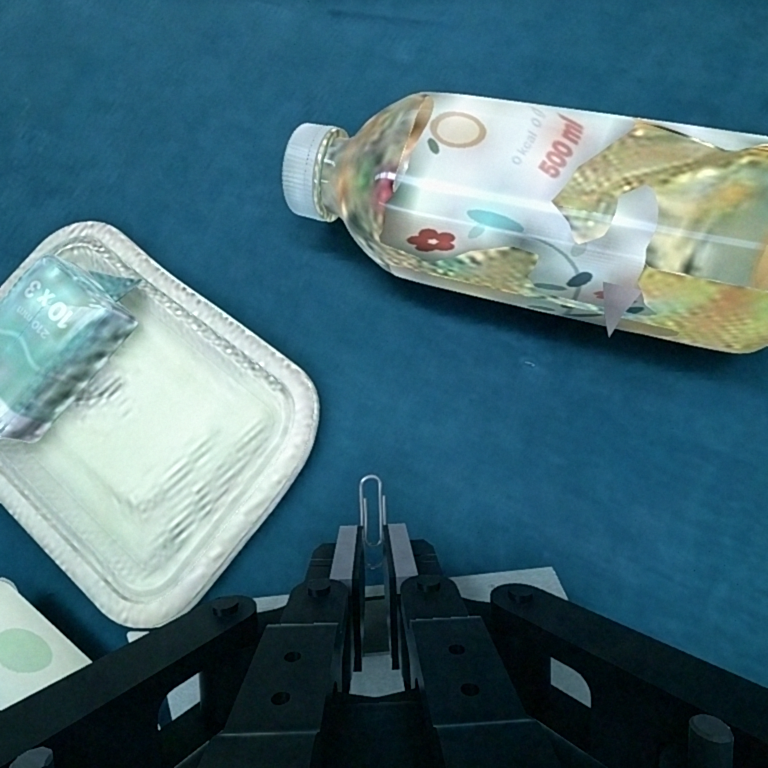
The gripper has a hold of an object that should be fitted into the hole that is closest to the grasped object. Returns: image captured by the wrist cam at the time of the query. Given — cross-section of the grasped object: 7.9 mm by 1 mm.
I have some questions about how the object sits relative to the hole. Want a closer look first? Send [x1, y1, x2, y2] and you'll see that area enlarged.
[270, 440, 500, 670]
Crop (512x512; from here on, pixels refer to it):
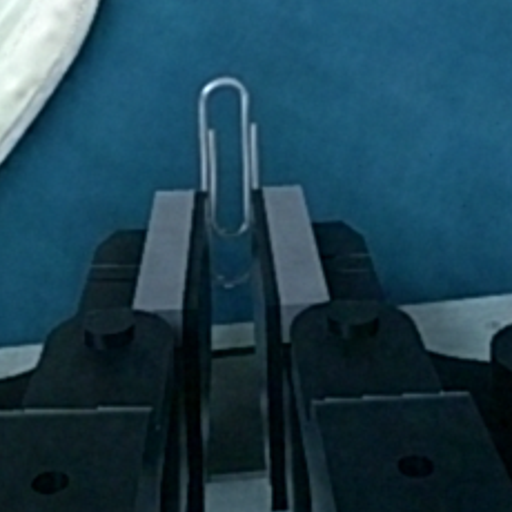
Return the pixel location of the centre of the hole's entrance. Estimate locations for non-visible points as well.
[227, 352]
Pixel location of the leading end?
[233, 285]
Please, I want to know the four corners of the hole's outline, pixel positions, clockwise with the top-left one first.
[196, 351], [261, 344], [259, 353], [193, 360]
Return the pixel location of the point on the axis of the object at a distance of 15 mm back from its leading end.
[230, 177]
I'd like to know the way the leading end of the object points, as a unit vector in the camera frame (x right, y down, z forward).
[0.03, 1.00, 0.09]
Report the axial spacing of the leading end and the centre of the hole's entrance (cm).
1.16
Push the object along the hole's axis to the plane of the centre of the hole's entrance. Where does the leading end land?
[247, 366]
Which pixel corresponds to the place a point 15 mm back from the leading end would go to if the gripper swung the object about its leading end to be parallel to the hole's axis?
[215, 178]
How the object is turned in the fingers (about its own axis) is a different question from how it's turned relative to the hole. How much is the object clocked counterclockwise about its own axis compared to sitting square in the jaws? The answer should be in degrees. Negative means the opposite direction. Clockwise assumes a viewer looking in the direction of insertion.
17
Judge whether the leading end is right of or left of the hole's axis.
right
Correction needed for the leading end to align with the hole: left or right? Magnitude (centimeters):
0.24 cm left
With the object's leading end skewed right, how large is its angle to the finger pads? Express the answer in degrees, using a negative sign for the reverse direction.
0
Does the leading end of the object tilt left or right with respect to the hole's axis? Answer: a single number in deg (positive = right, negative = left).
-8
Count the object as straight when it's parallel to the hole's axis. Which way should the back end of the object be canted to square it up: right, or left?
It should be canted left.
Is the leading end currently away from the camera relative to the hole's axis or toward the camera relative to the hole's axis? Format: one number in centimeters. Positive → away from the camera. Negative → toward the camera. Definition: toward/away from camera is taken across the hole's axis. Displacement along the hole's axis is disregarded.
-0.48
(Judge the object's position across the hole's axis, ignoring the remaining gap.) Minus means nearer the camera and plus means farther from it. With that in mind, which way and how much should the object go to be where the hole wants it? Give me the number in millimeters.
+4.8 mm
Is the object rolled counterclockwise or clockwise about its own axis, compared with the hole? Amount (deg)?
25° counterclockwise
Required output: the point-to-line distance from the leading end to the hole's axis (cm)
0.54
